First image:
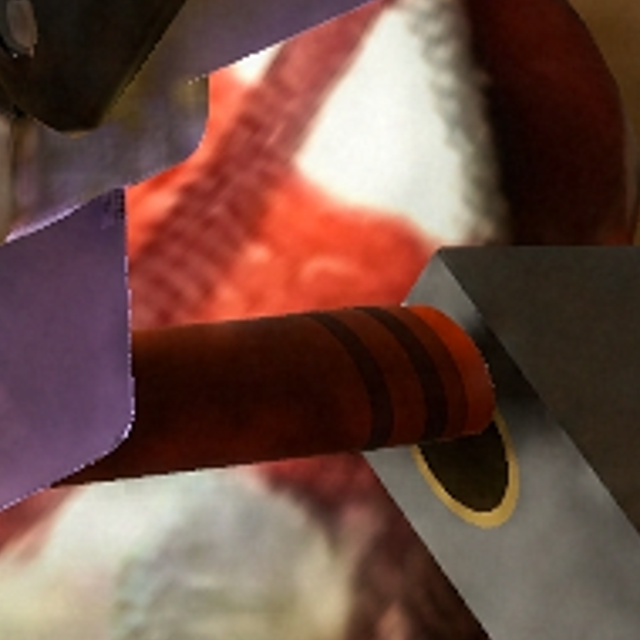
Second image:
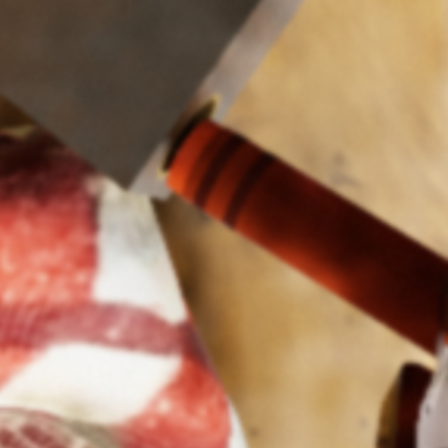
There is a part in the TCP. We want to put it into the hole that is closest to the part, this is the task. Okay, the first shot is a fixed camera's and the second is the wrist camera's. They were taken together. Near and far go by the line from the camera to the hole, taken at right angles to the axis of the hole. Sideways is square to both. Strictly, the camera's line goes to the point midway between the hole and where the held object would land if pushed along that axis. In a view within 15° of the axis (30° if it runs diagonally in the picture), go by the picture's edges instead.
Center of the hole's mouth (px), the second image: [189, 136]
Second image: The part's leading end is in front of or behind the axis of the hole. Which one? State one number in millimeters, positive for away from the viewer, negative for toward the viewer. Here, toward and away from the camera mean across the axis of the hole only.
-5.2
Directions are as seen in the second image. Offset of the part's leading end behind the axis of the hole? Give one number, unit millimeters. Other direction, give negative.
-5.2
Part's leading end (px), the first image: [450, 368]
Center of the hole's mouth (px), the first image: [457, 436]
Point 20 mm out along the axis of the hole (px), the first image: [238, 443]
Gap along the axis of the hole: 2.9 mm
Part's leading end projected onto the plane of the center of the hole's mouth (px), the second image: [171, 139]
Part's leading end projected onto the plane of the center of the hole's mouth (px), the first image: [481, 367]
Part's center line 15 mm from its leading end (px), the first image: [296, 385]
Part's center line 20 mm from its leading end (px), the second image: [300, 221]
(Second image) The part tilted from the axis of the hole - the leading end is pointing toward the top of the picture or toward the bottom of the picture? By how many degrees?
5° down
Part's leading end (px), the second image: [186, 151]
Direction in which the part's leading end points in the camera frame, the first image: [0.72, -0.09, 0.69]
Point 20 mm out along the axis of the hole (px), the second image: [293, 214]
